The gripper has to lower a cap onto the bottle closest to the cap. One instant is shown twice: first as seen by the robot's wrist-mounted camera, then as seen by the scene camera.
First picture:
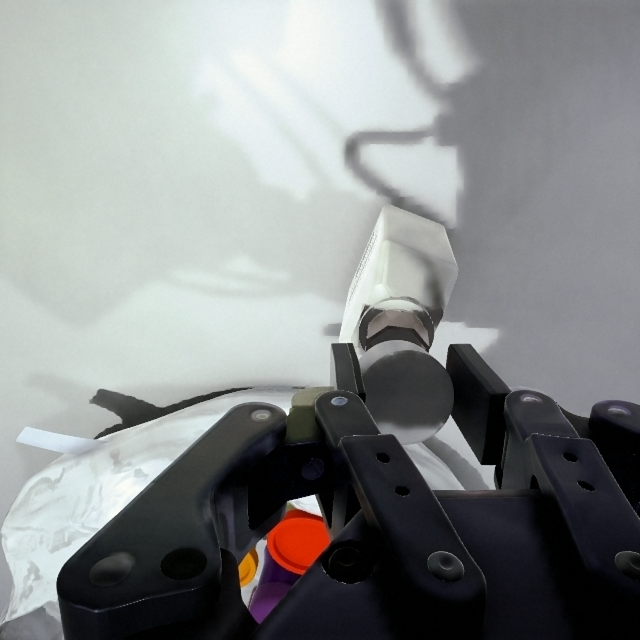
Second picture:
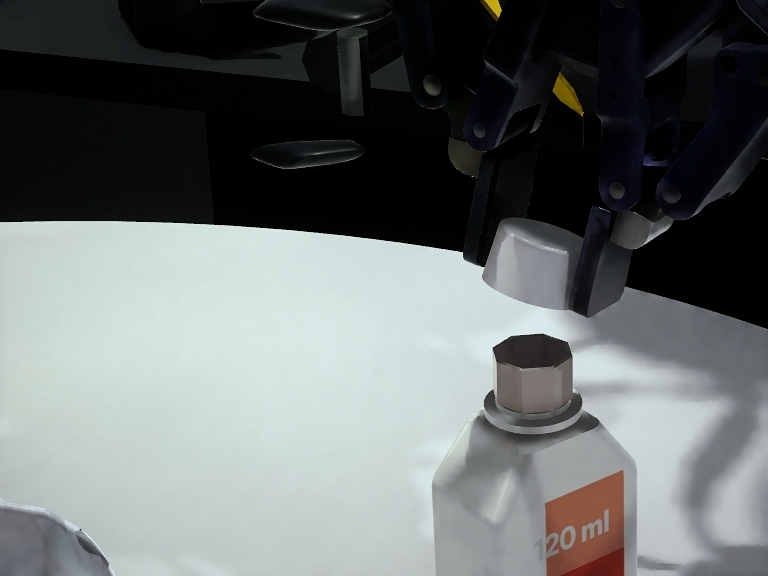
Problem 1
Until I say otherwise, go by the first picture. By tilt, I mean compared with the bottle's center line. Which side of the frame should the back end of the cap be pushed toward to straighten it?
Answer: Left

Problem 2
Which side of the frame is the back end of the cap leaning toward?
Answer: Right

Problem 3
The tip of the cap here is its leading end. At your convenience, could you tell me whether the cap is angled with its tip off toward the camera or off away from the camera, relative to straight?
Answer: Away

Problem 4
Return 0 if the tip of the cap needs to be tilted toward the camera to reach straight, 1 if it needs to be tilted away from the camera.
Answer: 0

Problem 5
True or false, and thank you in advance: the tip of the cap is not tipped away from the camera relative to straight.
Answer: False
